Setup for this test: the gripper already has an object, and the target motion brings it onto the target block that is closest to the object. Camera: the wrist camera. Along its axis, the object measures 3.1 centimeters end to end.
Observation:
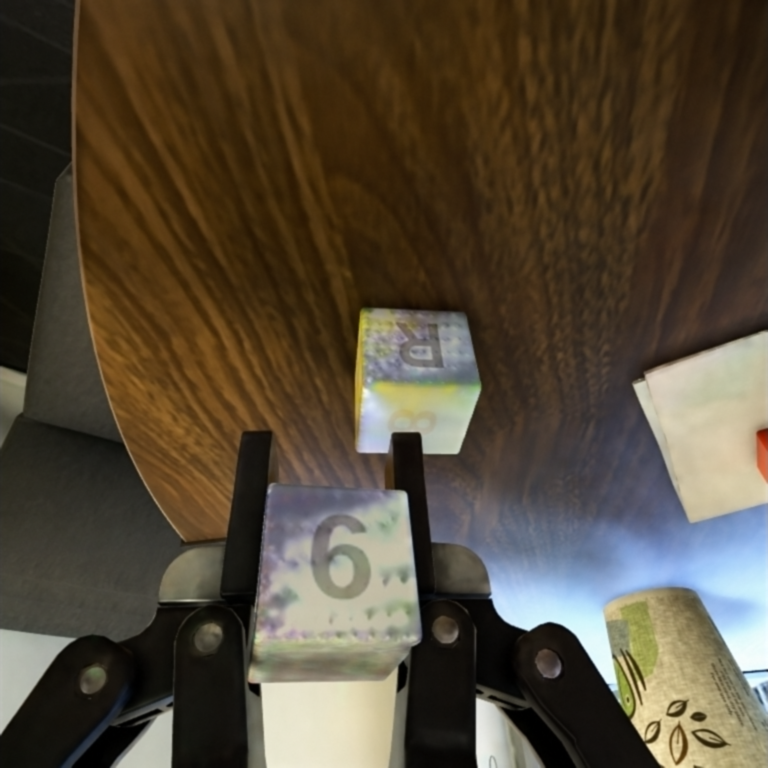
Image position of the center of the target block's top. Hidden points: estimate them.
(415, 423)

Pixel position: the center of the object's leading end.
(329, 517)

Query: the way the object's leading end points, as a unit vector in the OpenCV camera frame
[-0.06, -0.75, 0.66]

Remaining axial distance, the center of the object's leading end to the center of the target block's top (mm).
25.4 mm

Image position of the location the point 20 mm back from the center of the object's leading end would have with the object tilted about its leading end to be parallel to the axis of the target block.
(327, 607)

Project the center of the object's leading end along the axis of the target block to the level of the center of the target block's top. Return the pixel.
(331, 429)

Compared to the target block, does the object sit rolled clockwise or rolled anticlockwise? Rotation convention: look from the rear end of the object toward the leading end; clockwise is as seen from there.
Clockwise

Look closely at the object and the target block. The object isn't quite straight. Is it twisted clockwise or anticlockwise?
clockwise

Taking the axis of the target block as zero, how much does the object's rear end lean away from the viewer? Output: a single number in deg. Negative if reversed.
0

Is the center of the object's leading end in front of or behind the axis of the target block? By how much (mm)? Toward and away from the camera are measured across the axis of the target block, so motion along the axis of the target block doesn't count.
0.9 mm behind

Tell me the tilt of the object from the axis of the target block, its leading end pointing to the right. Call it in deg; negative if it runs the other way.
-1

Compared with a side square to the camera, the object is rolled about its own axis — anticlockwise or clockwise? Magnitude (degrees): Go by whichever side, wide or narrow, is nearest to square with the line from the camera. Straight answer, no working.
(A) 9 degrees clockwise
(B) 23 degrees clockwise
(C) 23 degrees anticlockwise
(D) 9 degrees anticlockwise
A

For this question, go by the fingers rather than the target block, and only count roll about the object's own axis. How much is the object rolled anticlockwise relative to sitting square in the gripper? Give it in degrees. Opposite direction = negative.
-9

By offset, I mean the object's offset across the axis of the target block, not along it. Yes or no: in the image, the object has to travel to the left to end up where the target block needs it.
No

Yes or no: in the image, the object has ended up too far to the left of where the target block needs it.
Yes
